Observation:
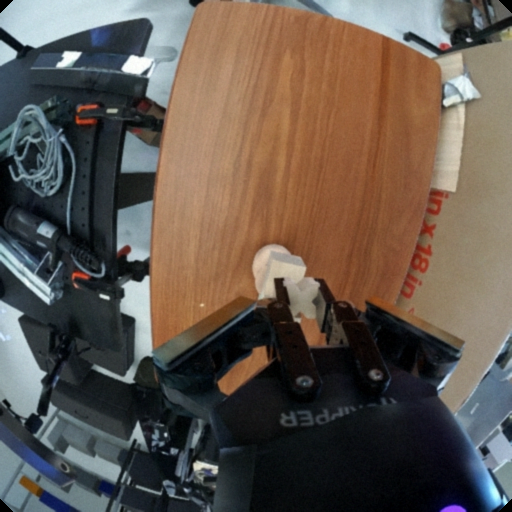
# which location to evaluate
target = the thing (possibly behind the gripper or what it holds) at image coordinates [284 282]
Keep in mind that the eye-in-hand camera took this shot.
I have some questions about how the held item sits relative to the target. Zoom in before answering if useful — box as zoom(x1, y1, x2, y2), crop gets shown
zoom(220, 220, 330, 330)
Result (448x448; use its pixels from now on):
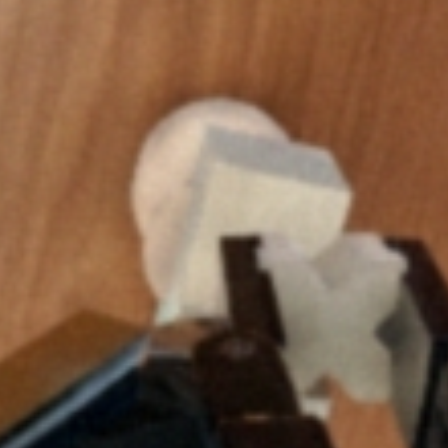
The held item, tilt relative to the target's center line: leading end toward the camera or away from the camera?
Away
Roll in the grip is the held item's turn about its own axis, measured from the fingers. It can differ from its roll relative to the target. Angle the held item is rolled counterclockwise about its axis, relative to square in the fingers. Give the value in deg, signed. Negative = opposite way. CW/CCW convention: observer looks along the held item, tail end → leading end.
0
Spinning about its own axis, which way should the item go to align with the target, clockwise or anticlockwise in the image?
It should go clockwise.
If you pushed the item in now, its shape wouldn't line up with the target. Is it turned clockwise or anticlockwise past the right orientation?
It's turned anticlockwise past it.
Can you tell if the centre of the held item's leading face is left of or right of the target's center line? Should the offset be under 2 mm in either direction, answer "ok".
Right
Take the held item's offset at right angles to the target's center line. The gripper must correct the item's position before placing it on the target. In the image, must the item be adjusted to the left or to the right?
To the left
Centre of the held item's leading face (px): (307, 295)
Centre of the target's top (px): (262, 255)
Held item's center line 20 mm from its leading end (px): (325, 324)
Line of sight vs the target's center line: 25°
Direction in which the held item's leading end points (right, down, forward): [0.01, -0.09, 1.00]
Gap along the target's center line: 24.1 mm
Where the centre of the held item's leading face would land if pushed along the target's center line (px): (292, 243)
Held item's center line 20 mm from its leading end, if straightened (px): (322, 349)
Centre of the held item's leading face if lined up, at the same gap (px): (274, 309)
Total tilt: 13°
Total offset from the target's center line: 6.6 mm
